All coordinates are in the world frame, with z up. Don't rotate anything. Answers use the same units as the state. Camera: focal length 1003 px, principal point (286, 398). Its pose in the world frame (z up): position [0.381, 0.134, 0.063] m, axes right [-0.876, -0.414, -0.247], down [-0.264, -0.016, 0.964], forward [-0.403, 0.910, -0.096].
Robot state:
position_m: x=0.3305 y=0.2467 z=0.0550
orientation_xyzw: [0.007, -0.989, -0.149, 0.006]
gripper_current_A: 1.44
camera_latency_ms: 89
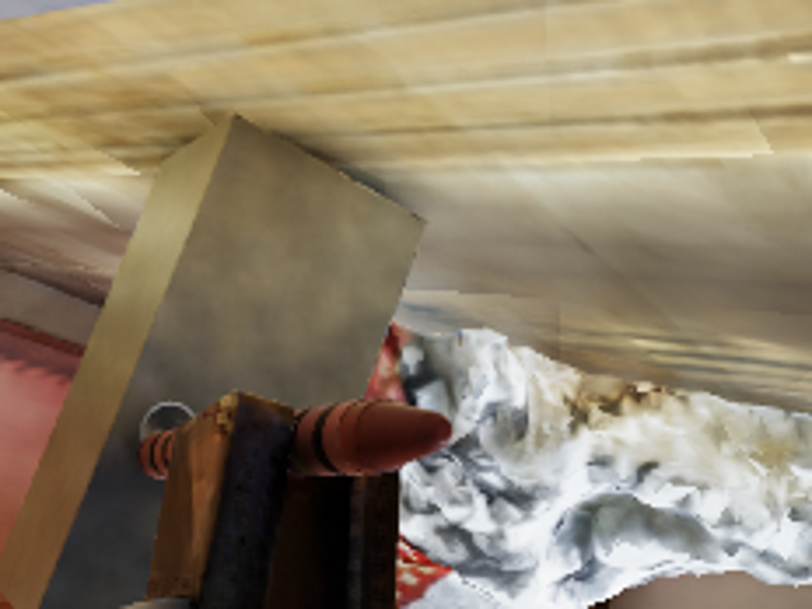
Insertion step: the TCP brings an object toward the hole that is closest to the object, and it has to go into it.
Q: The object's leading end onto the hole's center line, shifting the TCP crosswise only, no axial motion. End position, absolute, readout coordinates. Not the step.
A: x=0.3292 y=0.2467 z=0.0506
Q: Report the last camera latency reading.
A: 89 ms
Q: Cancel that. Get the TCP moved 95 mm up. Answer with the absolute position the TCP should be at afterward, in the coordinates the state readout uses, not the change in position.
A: x=0.3305 y=0.2467 z=0.1500
